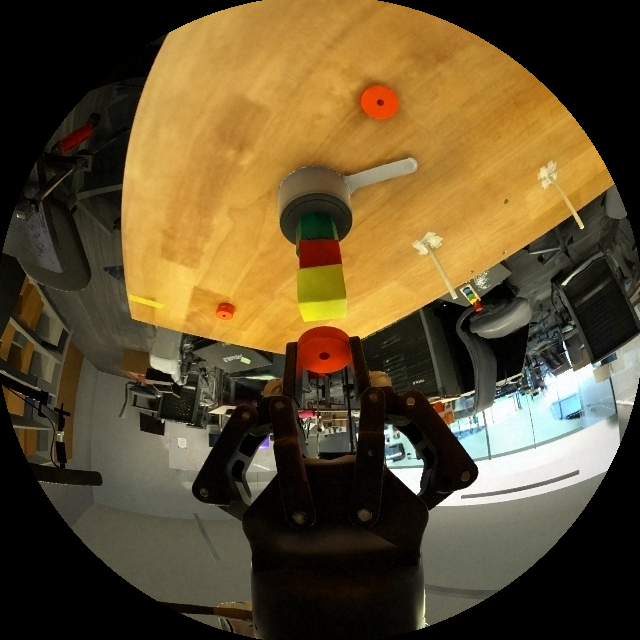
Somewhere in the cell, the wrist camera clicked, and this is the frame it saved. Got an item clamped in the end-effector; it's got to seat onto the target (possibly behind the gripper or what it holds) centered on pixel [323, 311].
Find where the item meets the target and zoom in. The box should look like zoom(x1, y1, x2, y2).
zoom(280, 290, 380, 390)
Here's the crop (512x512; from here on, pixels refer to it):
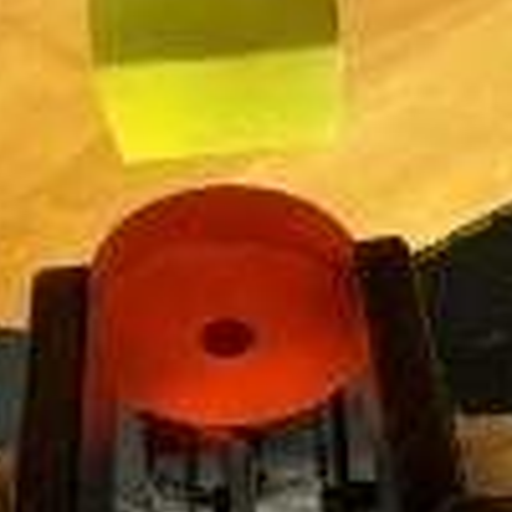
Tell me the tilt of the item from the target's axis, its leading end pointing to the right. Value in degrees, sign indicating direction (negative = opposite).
1
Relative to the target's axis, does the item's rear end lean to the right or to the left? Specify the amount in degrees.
Left, 1°
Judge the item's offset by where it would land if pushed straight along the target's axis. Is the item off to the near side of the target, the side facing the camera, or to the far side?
near
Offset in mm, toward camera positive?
2.2 mm
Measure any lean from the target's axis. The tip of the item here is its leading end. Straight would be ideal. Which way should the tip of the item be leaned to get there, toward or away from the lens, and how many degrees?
Toward the lens, 21°
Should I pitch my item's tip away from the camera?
No.
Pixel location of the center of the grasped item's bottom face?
(226, 282)
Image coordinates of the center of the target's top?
(224, 110)
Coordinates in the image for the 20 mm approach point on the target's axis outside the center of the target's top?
(235, 238)
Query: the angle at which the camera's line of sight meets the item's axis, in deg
47°
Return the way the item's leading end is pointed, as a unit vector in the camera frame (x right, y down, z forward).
[-0.03, -0.65, 0.76]
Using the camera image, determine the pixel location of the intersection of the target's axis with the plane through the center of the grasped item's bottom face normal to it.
(239, 288)
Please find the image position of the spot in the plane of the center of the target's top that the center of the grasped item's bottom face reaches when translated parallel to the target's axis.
(211, 103)
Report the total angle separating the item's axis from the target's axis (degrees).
21°
